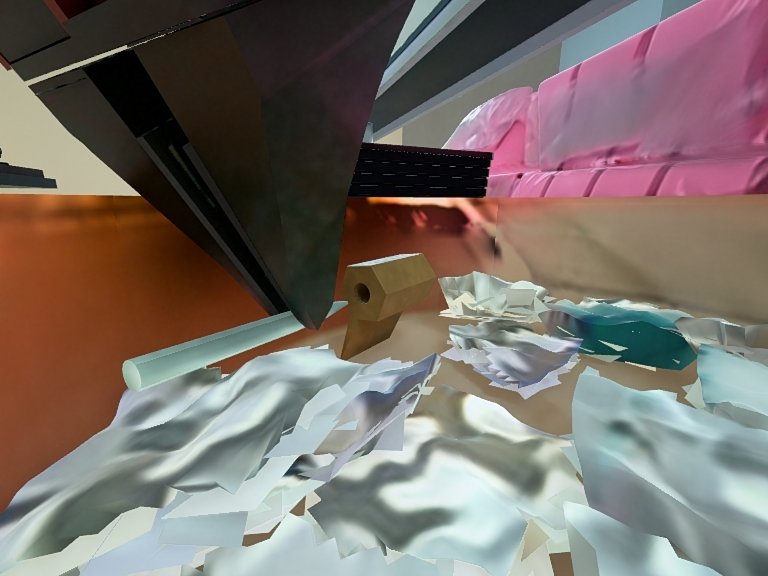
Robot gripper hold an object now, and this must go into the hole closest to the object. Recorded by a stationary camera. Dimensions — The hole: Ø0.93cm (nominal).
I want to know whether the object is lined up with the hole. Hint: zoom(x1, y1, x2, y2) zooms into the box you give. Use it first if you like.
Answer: zoom(300, 260, 400, 360)
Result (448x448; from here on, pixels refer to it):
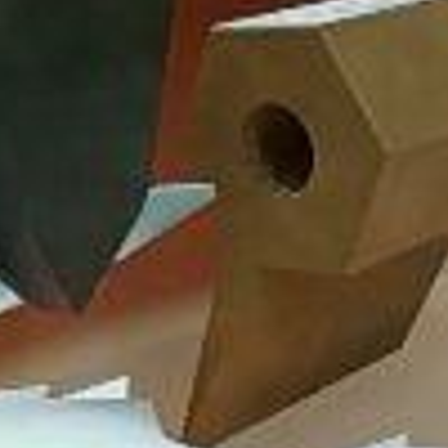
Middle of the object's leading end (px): (208, 191)
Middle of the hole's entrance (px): (276, 150)
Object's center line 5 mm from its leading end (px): (176, 202)
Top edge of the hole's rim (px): (260, 103)
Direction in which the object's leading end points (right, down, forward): [0.47, -0.16, 0.87]
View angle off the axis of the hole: 44.1°
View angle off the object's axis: 36.8°
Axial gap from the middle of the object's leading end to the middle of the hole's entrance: 10.2 mm
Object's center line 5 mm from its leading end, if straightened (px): (169, 204)
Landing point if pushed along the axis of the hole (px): (282, 166)
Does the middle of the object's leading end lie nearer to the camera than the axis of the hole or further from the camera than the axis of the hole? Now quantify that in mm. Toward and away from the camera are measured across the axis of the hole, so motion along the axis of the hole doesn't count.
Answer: Nearer, 0.2 mm
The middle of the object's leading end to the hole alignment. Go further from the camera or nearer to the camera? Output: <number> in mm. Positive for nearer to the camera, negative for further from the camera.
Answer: -0.2
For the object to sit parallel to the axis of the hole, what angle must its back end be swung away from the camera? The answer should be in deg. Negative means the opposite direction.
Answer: 10.2
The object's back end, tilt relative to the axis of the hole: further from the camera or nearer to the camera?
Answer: Nearer
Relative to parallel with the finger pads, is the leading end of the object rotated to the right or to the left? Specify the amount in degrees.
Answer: Right, 2.1°
